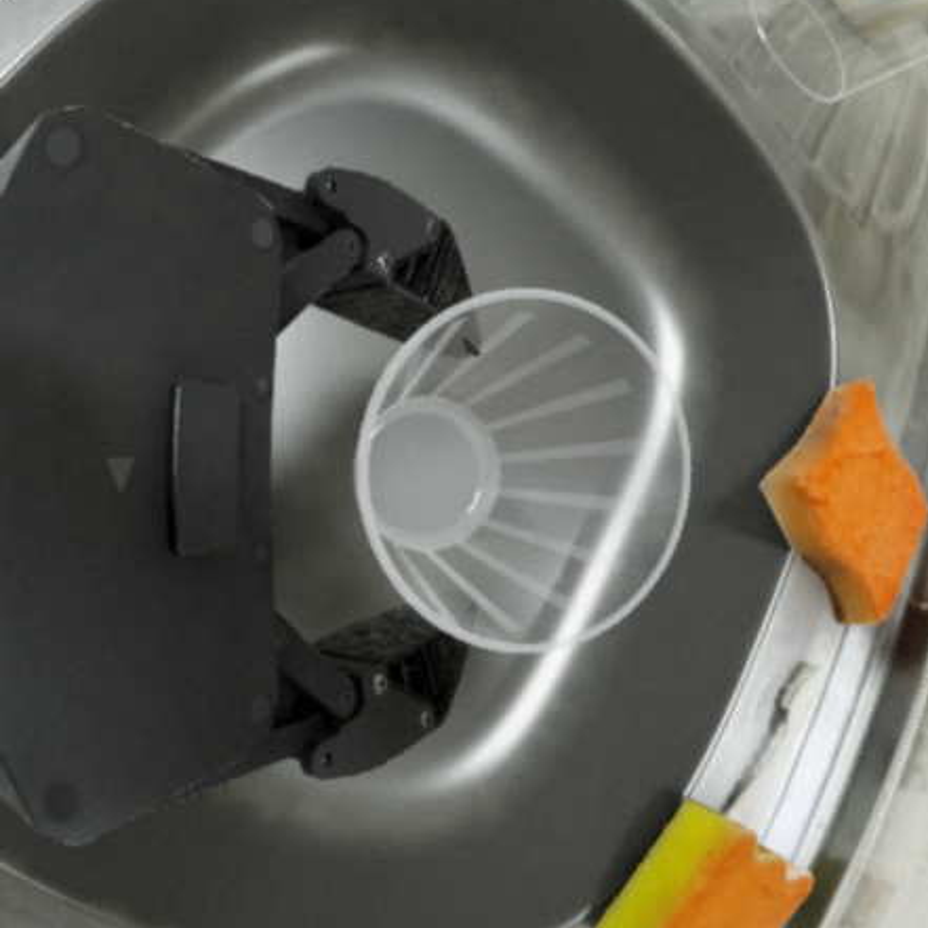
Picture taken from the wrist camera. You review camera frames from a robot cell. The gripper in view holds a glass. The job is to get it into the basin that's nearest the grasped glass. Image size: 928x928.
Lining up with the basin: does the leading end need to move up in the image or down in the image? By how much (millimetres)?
Up, 28 mm
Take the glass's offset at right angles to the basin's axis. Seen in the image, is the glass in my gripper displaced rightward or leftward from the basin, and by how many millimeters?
Rightward, 28 mm
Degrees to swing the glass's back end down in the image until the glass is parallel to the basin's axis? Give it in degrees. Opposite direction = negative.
-1
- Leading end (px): (422,473)
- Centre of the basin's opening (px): (358,408)
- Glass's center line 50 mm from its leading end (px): (453,472)
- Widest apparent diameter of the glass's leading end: 138 px
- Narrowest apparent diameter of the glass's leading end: 129 px
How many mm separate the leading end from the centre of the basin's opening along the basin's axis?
Unclear when looking along the axis: probably 0 to 21 mm. A side view would help.
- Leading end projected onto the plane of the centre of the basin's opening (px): (419,473)
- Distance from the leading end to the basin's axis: 40 mm
